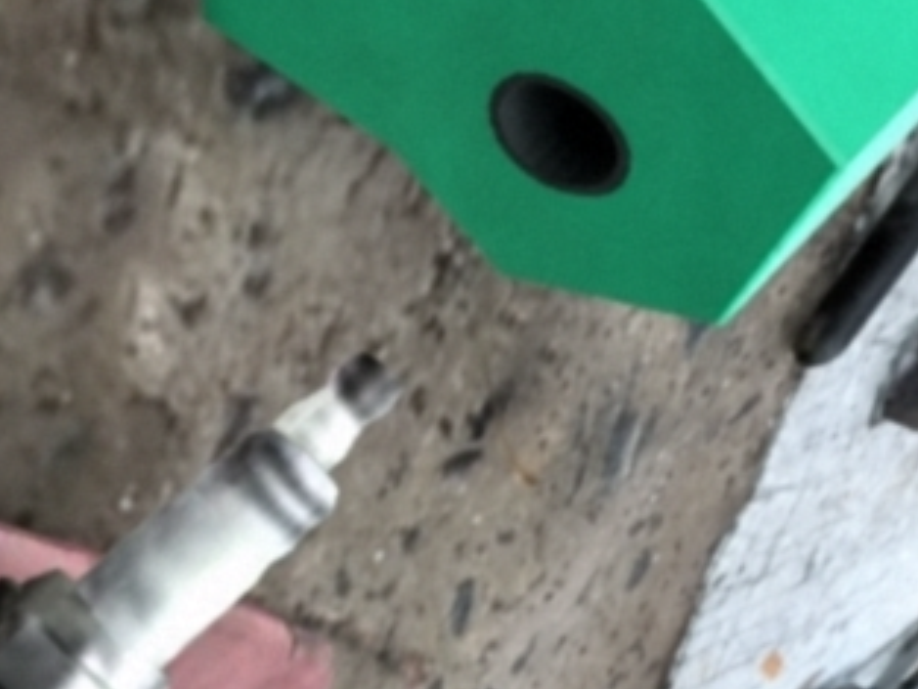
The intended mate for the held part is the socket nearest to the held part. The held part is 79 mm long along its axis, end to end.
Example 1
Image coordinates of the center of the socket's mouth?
[556, 136]
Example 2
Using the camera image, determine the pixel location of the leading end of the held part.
[380, 370]
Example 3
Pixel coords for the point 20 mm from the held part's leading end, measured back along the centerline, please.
[226, 523]
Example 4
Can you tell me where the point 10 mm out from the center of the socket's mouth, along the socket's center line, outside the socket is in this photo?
[490, 203]
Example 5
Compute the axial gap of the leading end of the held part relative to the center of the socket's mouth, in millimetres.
33
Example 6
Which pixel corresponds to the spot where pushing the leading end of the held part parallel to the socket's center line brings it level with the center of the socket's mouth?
[619, 129]
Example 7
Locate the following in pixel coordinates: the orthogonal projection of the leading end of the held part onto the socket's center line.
[331, 363]
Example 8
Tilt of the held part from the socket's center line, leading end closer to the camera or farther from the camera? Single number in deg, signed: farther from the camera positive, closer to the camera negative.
-11
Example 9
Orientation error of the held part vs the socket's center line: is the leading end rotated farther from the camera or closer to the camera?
Closer
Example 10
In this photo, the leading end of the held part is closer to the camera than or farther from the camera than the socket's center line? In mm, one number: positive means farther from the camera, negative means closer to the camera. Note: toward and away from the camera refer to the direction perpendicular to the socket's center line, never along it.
-6
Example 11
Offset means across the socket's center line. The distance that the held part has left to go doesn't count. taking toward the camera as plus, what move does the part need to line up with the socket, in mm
-6 mm
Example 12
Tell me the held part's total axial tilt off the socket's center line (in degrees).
11
